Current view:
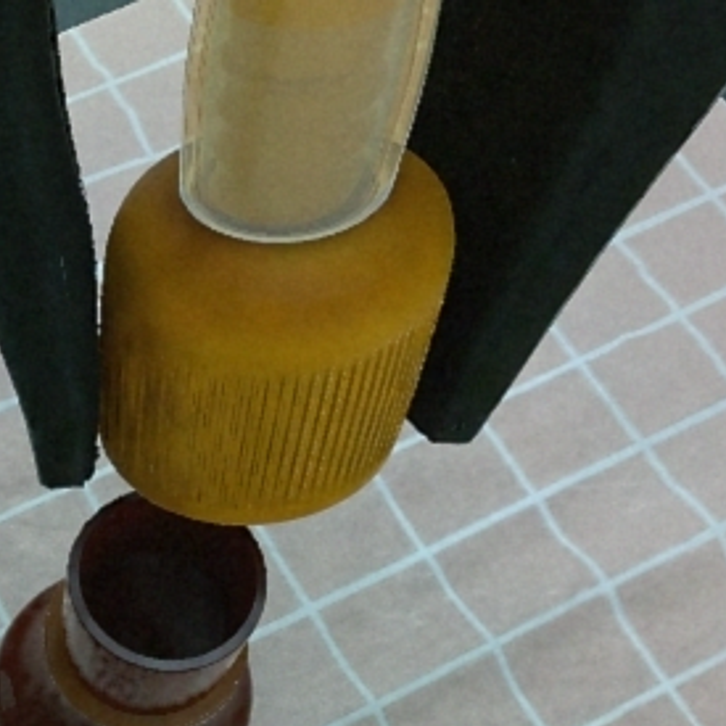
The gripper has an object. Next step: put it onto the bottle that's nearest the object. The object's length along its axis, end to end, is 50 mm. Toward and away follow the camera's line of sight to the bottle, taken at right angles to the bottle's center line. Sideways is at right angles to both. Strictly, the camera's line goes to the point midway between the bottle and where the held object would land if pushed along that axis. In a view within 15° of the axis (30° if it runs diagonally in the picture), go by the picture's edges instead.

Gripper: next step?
Tilt the object's top 11 degrees right and 9 degrees toward the camera, pivoting on its lower end. Shift the object 16.5 mm toward the camera. Then push it straight on.
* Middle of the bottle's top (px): [168, 575]
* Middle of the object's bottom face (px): [243, 415]
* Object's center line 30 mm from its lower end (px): [311, 45]
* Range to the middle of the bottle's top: 8.4 cm
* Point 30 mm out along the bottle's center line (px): [241, 389]
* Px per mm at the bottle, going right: 8.3
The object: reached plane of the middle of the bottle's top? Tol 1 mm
No
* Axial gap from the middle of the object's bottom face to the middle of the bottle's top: 8.9 mm
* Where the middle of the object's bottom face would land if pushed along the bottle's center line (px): [222, 466]
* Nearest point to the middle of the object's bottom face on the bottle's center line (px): [183, 536]
